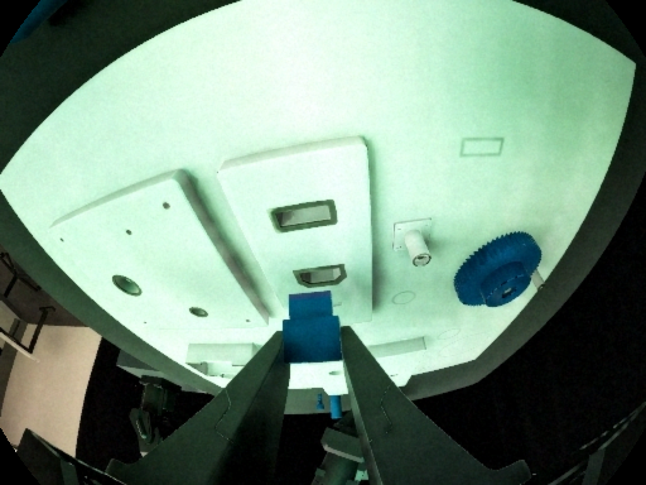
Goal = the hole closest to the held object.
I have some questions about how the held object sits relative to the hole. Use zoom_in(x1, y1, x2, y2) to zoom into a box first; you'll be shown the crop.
zoom_in(210, 230, 390, 410)
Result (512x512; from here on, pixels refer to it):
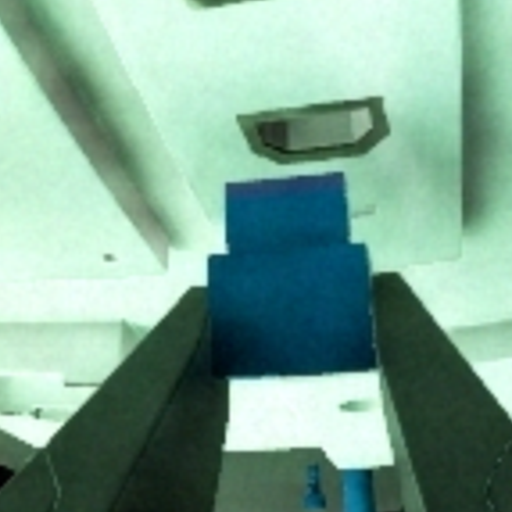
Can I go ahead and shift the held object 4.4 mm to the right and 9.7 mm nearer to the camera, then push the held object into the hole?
Not yet. That move goes the wrong way. Tilt the held object's tail end 16 degrees nearer to the camera, pivoting on its leading end. Shift the held object 4.4 mm to the right and 9.7 mm further from the camera. Then guide it straight in.
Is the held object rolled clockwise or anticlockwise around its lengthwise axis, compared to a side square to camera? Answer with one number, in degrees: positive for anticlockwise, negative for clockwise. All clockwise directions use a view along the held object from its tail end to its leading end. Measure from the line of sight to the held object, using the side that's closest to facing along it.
9
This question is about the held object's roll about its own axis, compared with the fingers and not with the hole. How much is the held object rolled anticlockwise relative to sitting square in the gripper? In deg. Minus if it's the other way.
2
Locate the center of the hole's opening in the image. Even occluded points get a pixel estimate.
(315, 134)
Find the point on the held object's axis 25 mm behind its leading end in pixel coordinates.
(298, 362)
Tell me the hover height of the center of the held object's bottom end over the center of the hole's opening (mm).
16.1 mm
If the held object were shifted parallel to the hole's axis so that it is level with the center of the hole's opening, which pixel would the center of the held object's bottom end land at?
(286, 97)
